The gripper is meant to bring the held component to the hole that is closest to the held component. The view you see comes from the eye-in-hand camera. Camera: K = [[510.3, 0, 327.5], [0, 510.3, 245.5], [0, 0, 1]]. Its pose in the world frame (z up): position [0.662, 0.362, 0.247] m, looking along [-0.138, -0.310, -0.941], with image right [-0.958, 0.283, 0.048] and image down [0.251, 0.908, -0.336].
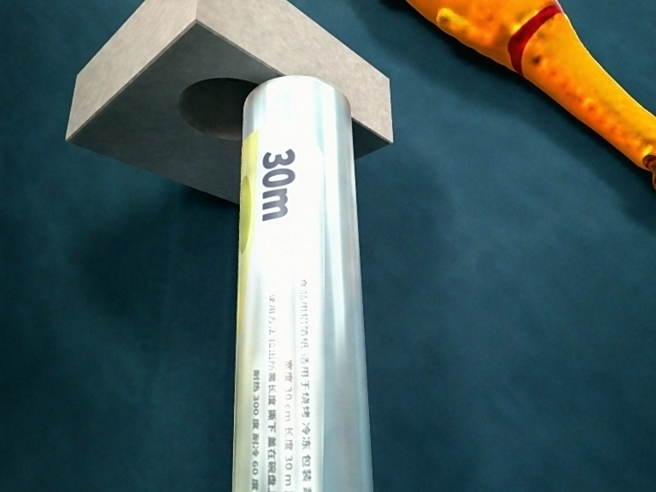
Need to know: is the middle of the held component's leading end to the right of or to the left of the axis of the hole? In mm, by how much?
right, 23.0 mm
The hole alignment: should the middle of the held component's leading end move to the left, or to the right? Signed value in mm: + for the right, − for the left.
-23.0
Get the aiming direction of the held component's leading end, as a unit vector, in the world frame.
[-0.25, -0.97, -0.01]
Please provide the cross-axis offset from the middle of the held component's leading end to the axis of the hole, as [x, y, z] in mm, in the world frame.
[22.6, -6.4, -4.6]
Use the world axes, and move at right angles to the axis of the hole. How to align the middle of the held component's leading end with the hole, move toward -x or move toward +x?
+x
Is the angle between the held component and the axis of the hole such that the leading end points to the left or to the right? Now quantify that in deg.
left, 1°
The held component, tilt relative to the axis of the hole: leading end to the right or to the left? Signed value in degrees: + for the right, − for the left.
-1
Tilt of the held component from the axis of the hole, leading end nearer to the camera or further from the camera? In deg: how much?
further, 1°
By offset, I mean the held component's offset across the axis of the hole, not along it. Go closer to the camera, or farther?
Farther.
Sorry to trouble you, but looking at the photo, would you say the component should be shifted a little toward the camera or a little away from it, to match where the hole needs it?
away
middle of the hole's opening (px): [232, 112]
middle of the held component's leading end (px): [297, 106]
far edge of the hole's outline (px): [234, 140]
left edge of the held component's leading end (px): [244, 104]
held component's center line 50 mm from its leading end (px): [299, 237]
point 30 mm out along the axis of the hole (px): [228, 186]
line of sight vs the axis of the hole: 56°
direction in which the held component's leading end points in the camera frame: [-0.03, -0.94, 0.34]
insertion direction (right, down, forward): [-0.01, -0.94, 0.34]
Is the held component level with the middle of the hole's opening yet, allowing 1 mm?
yes
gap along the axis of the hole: 0.5 mm
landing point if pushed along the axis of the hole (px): [297, 105]
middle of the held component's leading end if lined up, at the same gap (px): [232, 113]
